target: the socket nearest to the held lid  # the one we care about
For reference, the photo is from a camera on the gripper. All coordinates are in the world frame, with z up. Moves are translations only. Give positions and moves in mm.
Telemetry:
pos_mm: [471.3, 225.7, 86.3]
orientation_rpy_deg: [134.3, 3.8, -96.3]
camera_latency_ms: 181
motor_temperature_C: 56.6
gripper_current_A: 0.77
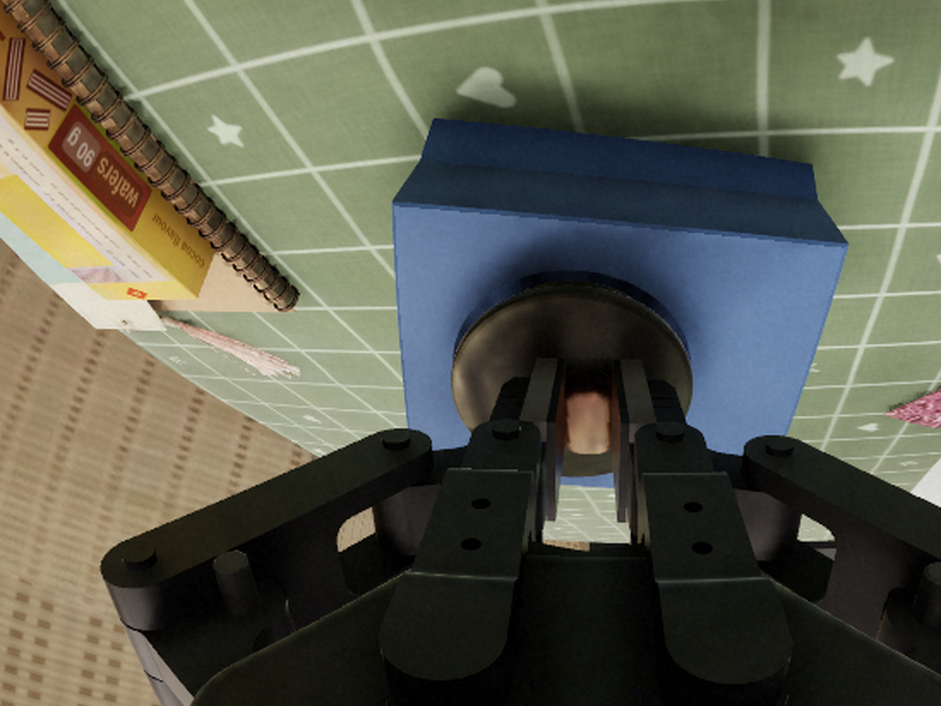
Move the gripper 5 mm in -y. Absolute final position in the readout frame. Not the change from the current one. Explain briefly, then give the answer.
Now at [471.3, 225.7, 86.3]
Move by [0.0, -5.0, 0.0]
x: 471.3 + 0.0 = 471.3
y: 225.7 - 5.0 = 220.7
z: 86.3 + 0.0 = 86.3
=> [471.3, 220.7, 86.3]
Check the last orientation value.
[134.3, 3.8, -96.3]
